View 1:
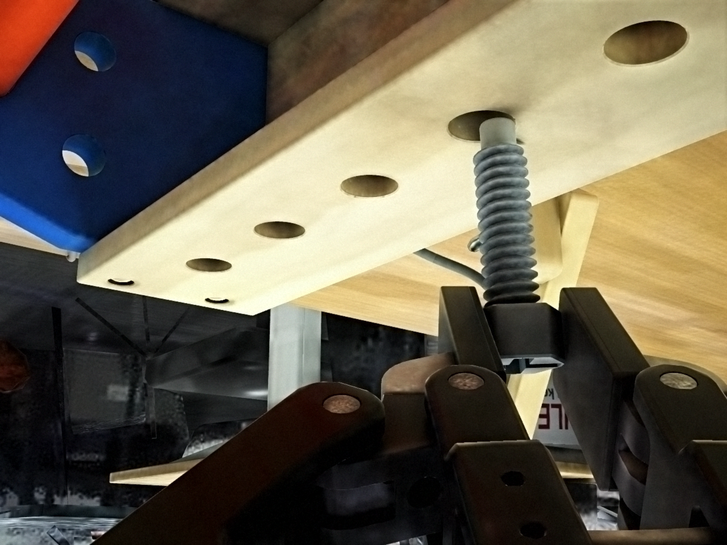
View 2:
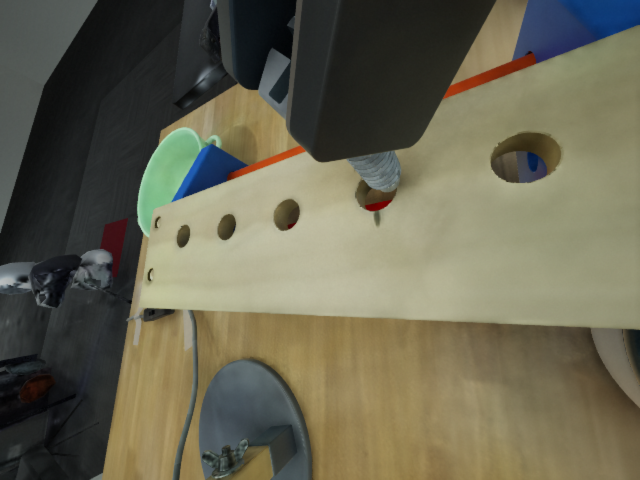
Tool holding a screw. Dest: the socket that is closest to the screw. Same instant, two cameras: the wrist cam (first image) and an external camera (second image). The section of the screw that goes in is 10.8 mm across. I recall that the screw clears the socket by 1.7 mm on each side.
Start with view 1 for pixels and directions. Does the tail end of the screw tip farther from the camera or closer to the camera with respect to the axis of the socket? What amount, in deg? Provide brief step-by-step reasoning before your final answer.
Leading end at (496, 124)
50 mm back along its center line: (516, 360)
If it were straight, that would be at (510, 359)
The difference has a component of 1.1 px farther from the camera
At about 1.11 px/mm, that's 1.1 / 1.11 = 1.0 mm
Its tail end leans asin(1.0 / 50) = 1° that way, so its leading end points closer to the camera
Answer: Farther, 1°

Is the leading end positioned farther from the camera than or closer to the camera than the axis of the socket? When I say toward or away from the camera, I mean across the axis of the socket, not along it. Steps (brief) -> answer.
View 1: leading end at (496, 124), socket at (481, 127)
View 2: leading end at (388, 182), socket at (375, 191)
Let g be the gap along the axis, d the offset away from view 1's camera, and s the offset to the right in view 1
s ≈ 3.2 mm
In view 1 it looks -0.3 mm out along the axis: 0.89 g + 0.46 d = -0.3
In view 2 it looks 5.2 mm across the axis (right is positive): -0.95 d + 0.3 s = 5.2
Solving: g = 2.0 mm, d = -4.5 mm
Answer: Closer

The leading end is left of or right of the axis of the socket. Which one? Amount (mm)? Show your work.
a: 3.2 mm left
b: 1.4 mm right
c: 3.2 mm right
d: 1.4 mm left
Leading end at (496, 124), socket at (481, 127)
Gap along the axis ≈ 1.9 mm
Pushed straight in, it lands at (496, 116)
Its miss has a component of 15.2 px right
Scale that way ≈ 4.77 px/mm
Offset = 15.2 / 4.77 = 3.2 mm
Answer: c

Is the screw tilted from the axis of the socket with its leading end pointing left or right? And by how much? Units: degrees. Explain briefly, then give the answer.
Leading end at (496, 124)
50 mm back along its center line: (516, 360)
If it were straight, that would be at (510, 359)
The difference has a component of 6.8 px right
At about 5.3 px/mm, that's 6.8 / 5.3 = 1.3 mm
Its tail end leans asin(1.3 / 50) = 1° that way, so its leading end points left
Answer: Left, 1°
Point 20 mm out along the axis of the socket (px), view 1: (486, 213)
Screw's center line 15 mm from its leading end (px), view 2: (376, 163)
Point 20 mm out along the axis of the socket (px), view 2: (354, 165)
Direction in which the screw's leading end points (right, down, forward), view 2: [0.49, 0.14, 0.86]
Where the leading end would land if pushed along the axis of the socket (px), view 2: (390, 184)

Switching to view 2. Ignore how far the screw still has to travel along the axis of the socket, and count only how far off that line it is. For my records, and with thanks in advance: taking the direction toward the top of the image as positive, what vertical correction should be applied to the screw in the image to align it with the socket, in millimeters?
-1.3 mm

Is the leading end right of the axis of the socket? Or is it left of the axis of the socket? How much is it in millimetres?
Right, 5.3 mm

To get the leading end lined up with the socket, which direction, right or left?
Left
